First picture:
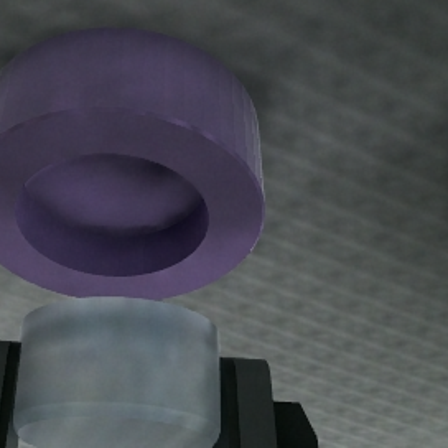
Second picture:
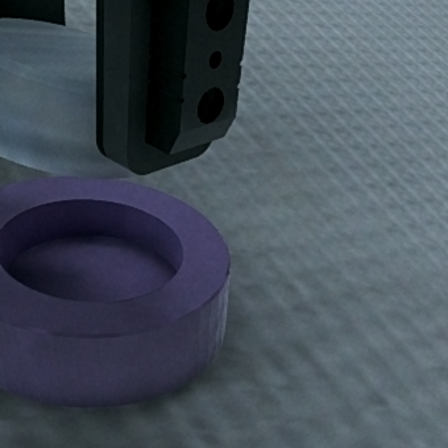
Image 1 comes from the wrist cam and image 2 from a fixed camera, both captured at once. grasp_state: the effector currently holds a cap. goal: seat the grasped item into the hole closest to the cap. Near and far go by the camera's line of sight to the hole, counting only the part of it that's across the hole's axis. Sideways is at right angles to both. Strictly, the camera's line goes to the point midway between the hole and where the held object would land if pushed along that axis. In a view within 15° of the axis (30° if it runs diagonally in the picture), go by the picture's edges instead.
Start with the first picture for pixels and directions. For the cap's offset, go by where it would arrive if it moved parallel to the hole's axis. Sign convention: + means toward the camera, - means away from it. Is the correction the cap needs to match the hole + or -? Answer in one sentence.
The correction is -.
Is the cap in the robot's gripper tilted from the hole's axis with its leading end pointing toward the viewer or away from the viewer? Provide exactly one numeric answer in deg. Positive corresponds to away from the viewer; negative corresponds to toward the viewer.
-11
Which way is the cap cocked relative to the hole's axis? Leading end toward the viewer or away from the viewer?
toward
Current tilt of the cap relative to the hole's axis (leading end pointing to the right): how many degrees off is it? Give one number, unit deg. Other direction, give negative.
-1
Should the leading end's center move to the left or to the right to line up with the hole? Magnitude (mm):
left, 2.7 mm
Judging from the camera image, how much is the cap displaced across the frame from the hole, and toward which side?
2.7 mm toward the right
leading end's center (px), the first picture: [119, 334]
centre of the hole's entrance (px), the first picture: [111, 220]
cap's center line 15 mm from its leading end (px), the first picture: [115, 429]
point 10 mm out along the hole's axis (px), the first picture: [107, 265]
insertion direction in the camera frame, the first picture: [0.08, -0.77, 0.63]
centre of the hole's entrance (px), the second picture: [93, 247]
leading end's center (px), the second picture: [66, 140]
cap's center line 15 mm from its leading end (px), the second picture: [72, 60]
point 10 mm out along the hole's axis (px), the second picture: [91, 207]
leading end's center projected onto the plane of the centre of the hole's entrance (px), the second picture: [75, 245]
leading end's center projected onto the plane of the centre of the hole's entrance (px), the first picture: [126, 214]
